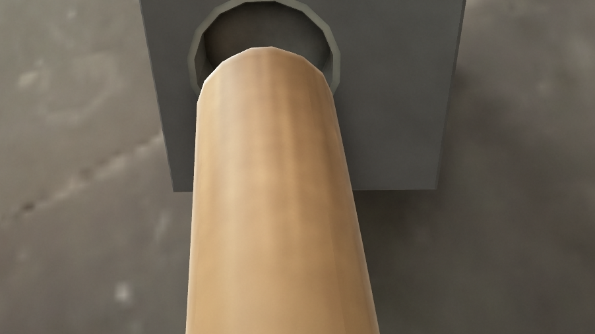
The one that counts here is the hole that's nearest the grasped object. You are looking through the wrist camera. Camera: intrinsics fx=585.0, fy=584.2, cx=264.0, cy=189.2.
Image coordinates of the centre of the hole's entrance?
(263, 69)

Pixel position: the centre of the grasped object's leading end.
(263, 92)

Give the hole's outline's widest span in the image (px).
140 px

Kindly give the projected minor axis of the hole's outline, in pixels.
128 px

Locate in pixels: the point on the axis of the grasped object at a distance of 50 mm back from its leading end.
(285, 269)

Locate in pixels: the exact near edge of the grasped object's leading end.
(269, 43)

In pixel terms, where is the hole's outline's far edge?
(256, 129)

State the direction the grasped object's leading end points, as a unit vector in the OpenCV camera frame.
[-0.07, -0.66, 0.75]

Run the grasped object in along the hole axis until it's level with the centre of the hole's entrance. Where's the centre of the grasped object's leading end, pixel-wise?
(266, 69)

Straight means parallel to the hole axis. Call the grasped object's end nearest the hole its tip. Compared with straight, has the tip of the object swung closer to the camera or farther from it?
closer

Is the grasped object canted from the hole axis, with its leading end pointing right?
no

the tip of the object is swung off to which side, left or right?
left
